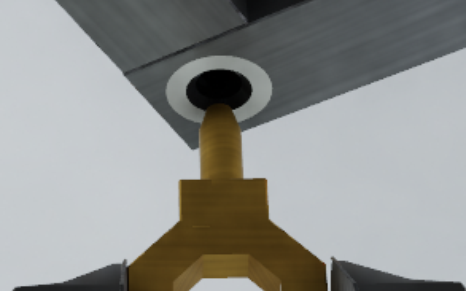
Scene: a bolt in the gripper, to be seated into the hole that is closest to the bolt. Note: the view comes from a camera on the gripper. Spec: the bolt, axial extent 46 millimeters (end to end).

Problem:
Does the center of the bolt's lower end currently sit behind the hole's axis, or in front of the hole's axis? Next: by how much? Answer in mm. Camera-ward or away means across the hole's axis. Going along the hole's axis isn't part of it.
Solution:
Behind, 3.3 mm
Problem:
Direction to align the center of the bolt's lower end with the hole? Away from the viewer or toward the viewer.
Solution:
Toward
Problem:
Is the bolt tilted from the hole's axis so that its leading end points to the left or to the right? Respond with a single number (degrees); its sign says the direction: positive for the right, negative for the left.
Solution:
1
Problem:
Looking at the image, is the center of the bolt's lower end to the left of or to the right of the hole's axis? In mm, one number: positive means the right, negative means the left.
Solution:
-0.1
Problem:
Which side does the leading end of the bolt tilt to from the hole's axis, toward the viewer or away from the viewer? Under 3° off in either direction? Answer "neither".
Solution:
Toward
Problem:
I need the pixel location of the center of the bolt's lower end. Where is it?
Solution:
(219, 109)
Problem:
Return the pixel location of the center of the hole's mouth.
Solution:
(219, 90)
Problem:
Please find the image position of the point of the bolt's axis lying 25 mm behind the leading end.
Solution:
(225, 263)
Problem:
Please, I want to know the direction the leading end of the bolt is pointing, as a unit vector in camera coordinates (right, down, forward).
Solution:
[-0.01, -0.75, 0.67]
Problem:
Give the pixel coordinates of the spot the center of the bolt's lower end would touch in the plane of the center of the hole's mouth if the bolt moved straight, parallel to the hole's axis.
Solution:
(218, 105)
